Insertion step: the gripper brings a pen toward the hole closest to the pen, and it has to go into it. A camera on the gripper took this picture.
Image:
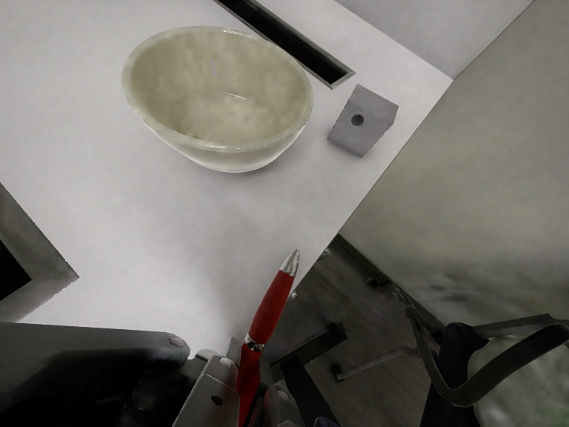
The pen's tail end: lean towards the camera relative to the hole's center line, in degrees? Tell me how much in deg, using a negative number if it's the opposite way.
-12.4

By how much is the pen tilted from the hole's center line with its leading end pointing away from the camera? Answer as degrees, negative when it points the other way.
-12.4

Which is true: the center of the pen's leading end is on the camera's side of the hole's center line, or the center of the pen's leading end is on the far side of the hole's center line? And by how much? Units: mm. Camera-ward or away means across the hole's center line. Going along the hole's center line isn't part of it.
9.1 mm to the camera's side

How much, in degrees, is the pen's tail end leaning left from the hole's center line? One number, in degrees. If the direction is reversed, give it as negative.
0.2

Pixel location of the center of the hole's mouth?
[357, 120]

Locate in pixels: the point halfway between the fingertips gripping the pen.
[239, 367]

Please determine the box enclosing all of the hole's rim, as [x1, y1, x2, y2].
[351, 114, 363, 126]

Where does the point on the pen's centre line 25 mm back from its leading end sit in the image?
[279, 289]

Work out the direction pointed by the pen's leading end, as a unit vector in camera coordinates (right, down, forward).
[0.44, -0.87, 0.20]

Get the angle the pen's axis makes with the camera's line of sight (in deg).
87.1

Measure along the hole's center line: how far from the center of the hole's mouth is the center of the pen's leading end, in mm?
149.1 mm

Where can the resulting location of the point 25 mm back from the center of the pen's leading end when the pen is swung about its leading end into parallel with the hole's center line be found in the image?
[279, 290]

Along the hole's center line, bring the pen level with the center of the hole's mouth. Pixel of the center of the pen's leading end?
[361, 111]
